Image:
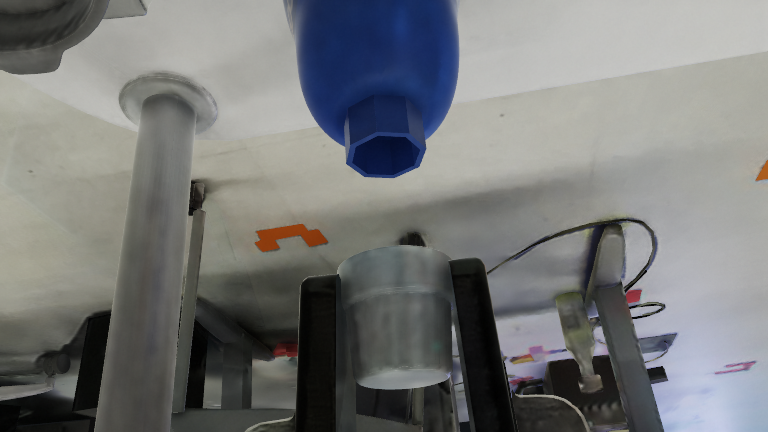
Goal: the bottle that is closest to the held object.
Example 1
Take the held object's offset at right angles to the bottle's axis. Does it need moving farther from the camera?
Yes.

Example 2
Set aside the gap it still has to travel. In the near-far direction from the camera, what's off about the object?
It's too near the camera.

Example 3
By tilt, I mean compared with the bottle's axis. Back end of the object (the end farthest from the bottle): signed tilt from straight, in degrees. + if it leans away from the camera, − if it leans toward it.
3°

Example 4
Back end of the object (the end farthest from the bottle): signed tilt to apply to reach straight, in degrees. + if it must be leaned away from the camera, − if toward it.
-3°
